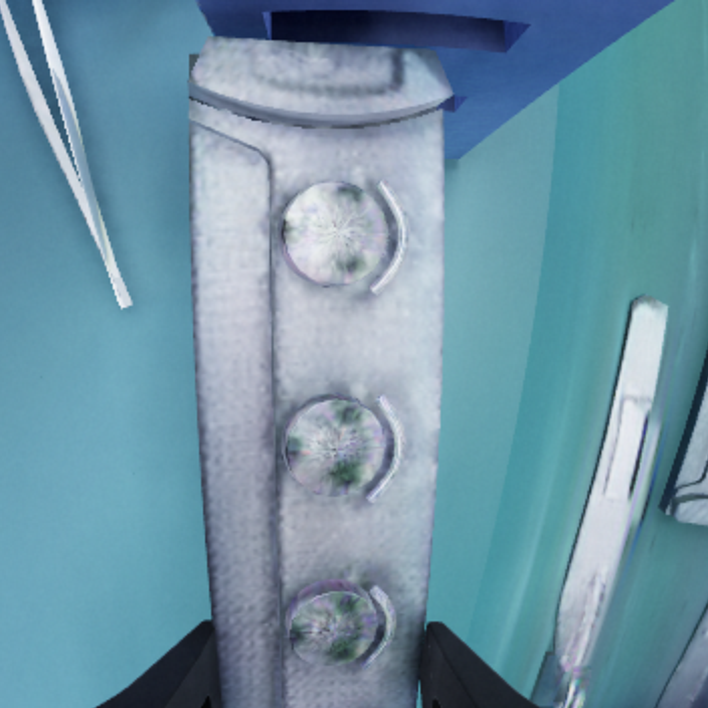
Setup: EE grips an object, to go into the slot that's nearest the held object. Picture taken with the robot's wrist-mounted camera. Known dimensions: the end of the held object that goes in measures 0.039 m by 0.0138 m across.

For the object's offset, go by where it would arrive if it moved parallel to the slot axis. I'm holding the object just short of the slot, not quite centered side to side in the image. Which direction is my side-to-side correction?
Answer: Rightward.
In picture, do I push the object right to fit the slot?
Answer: Yes
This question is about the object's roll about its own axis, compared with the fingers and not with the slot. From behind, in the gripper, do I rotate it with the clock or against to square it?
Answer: against
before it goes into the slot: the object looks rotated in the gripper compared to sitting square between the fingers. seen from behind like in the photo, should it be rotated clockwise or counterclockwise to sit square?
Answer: counterclockwise
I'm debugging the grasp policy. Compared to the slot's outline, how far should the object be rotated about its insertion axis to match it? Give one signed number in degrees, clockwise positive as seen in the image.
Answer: -11°
